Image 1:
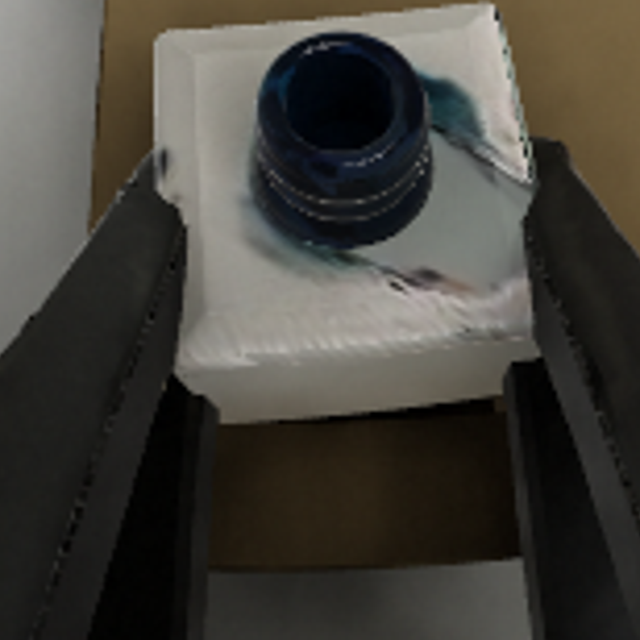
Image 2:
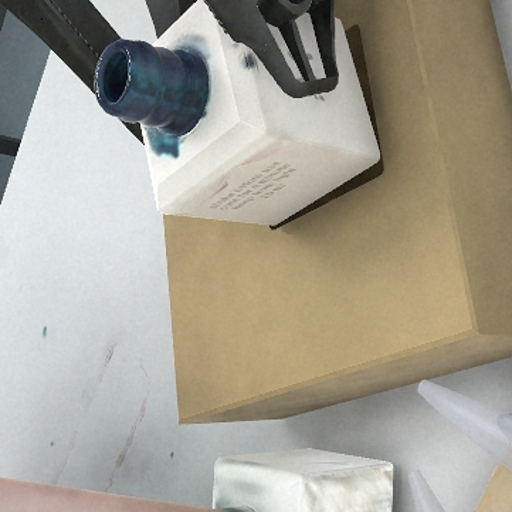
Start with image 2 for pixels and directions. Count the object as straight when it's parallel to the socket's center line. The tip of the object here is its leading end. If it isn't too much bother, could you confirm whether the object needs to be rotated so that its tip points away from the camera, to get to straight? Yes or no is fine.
No
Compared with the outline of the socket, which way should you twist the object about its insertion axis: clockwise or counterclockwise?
Twist it clockwise.
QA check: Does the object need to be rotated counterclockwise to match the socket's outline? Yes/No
No
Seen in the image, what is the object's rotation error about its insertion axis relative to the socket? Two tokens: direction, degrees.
anticlockwise 4
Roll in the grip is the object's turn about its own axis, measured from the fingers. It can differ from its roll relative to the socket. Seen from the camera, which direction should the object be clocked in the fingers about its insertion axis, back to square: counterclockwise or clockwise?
clockwise
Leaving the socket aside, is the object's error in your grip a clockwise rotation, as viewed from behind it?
No
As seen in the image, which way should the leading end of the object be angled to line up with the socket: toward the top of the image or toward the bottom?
bottom
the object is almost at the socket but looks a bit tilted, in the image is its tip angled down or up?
its tip is angled up.
